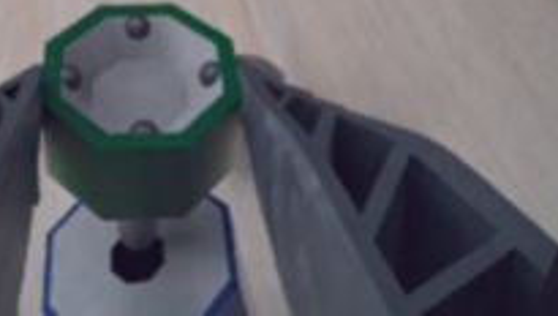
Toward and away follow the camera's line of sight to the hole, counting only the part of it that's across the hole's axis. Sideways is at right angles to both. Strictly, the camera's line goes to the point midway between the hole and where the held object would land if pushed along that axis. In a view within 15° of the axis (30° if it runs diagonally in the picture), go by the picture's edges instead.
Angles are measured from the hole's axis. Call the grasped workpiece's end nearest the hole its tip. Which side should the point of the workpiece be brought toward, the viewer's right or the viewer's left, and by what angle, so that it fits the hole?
The viewer's right, 13°

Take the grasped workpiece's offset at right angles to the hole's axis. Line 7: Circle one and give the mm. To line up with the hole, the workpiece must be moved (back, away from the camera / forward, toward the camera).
Forward, toward the camera, 3 mm

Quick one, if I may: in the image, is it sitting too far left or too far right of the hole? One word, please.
right

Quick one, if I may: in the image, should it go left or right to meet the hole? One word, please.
left
